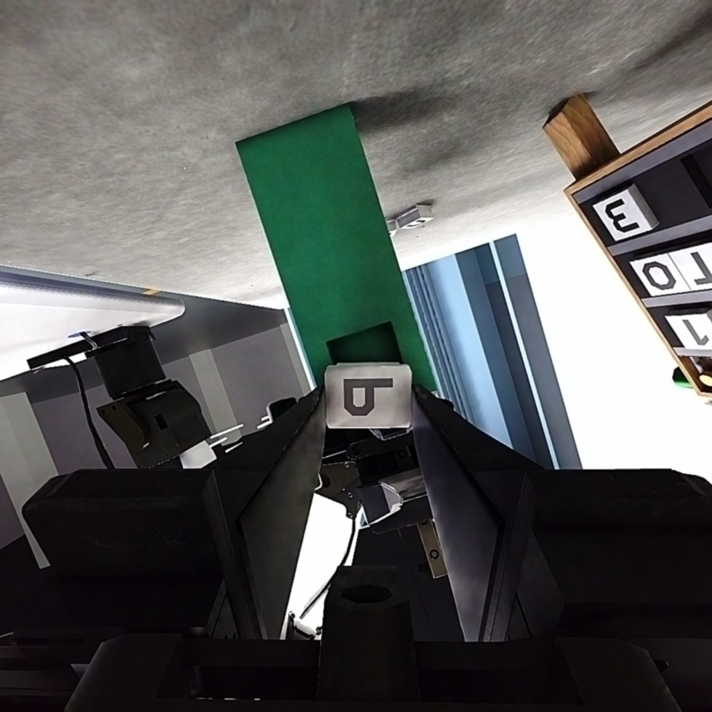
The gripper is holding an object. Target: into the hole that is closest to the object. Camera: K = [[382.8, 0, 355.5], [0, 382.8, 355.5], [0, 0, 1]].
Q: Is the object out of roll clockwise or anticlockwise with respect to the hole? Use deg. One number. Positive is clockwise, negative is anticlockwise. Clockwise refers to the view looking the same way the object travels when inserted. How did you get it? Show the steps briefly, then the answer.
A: Across its leading end, its midline runs from (337, 391) to (399, 391)
Matched to the hole, that would run from (339, 400) to (397, 382)
So it's rolled about 17° clockwise
Answer: 17

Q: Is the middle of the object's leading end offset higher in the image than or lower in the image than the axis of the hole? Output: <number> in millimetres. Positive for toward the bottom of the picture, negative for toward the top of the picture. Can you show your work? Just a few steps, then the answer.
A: Leading end at (368, 391), hole at (368, 362)
Gap along the axis ≈ 3.8 mm
Pushed straight in, it lands at (368, 389)
Its miss has a component of 26.9 px toward the bottom of the picture
Scale that way ≈ 2.58 px/mm
Offset = 26.9 / 2.58 = 10.4 mm
Answer: 10.4

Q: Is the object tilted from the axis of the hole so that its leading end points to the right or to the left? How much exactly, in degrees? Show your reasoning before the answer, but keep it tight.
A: Leading end at (368, 391)
10 mm back along its center line: (368, 396)
If it were straight, that would be at (368, 396)
The difference has a component of 0.3 px to the left
At about 2.87 px/mm, that's 0.3 / 2.87 = 0.1 mm
Its rear end leans asin(0.1 / 10) = 1° that way, so its leading end points to the right
Answer: right, 1°

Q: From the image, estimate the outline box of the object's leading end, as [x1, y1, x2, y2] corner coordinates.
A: [337, 361, 399, 420]

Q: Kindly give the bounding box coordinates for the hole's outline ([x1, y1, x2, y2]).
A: [325, 320, 411, 403]

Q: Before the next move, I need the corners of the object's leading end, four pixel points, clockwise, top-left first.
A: (337, 362), (398, 361), (399, 419), (338, 420)

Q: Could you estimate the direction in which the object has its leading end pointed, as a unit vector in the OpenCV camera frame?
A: [0.03, -0.09, 1.00]
